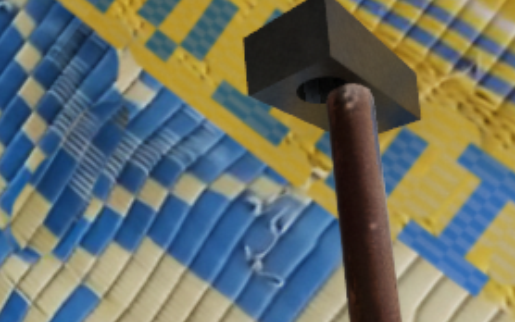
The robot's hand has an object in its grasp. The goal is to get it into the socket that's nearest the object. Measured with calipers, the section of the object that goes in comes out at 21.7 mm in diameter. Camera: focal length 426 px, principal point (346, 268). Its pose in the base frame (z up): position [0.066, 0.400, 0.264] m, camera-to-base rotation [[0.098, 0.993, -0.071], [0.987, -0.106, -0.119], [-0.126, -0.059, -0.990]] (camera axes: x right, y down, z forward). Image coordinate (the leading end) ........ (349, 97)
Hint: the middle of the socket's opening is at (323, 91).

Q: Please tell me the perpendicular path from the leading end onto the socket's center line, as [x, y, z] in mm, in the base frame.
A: [0.0, -11.5, -1.0]
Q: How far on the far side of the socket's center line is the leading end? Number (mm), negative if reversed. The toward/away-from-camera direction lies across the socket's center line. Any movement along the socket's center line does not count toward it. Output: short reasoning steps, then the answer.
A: Leading end at (349, 97), socket at (323, 91)
Gap along the axis ≈ 5.2 mm
Pushed straight in, it lands at (348, 86)
Its miss has a component of 2.2 px to the near side
Scale that way ≈ 1.06 px/mm
Offset = 2.2 / 1.06 = 2.1 mm
Final answer: -2.1
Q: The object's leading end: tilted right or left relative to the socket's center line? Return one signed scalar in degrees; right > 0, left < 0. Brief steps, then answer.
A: Leading end at (349, 97)
50 mm back along its center line: (361, 200)
If it were straight, that would be at (360, 203)
The difference has a component of 1.2 px right
At about 2.24 px/mm, that's 1.2 / 2.24 = 0.5 mm
Its tail end leans asin(0.5 / 50) = 1° that way, so its leading end points left
Final answer: -1
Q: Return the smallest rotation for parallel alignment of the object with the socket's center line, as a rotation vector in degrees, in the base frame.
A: [0, 6, -1]
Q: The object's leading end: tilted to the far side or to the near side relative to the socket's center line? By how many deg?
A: far side, 6 deg
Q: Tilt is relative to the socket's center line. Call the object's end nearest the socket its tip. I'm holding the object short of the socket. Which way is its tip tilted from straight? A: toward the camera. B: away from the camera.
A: B
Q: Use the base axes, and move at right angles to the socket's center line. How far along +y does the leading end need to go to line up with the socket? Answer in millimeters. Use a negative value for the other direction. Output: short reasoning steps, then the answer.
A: Move right ≈ -11.3 mm, along [0.00, 0.99, -0.10]
Move to the far side ≈ 2.1 mm, along [0.00, -0.10, -0.99]
y: -11.3 × 0.99 + 2.1 × -0.1 = -11.4 mm
Final answer: -11.4
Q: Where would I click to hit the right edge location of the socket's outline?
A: (351, 88)
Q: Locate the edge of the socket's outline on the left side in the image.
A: (296, 93)
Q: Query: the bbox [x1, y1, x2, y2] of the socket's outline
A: [296, 76, 351, 103]
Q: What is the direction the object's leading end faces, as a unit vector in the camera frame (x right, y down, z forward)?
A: [-0.11, -0.98, 0.18]
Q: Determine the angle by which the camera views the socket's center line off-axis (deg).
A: 63 deg
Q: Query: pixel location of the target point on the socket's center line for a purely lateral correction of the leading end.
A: (325, 101)
